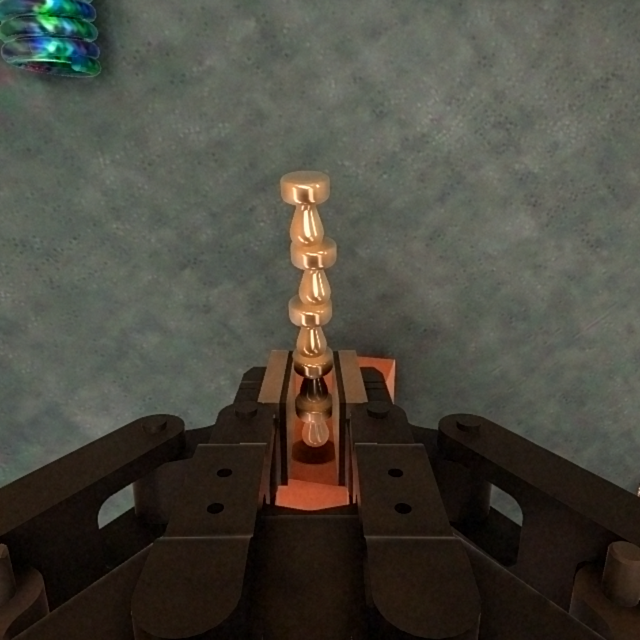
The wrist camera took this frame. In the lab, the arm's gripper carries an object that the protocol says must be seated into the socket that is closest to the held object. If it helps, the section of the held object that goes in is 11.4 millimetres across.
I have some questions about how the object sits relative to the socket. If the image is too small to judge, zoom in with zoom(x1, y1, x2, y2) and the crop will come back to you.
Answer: zoom(190, 280, 420, 510)
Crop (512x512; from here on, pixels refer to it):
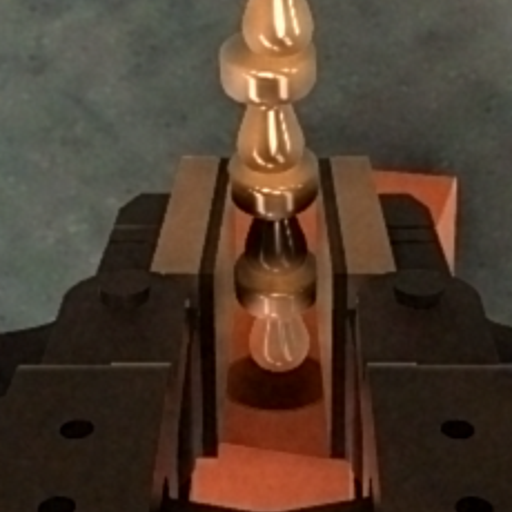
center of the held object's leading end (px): (279, 356)
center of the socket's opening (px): (277, 380)
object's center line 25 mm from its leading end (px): (274, 213)
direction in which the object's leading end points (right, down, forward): [0.02, 0.85, 0.52]
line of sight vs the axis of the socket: 59.2°
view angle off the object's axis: 46.1°
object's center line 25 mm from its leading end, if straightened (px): (278, 189)
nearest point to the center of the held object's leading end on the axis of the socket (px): (276, 343)
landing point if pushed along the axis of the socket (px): (279, 393)
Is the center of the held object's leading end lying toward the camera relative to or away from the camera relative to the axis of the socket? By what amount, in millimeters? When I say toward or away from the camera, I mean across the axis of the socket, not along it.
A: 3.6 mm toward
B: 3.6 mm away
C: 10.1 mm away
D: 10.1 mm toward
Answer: A
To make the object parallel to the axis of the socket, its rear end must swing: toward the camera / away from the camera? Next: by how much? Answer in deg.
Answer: 14.2° away
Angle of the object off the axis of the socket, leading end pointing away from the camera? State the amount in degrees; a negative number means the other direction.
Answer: 14.2
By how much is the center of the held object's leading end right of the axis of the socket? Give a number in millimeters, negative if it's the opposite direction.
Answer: 0.4
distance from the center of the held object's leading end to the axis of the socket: 3.7 mm
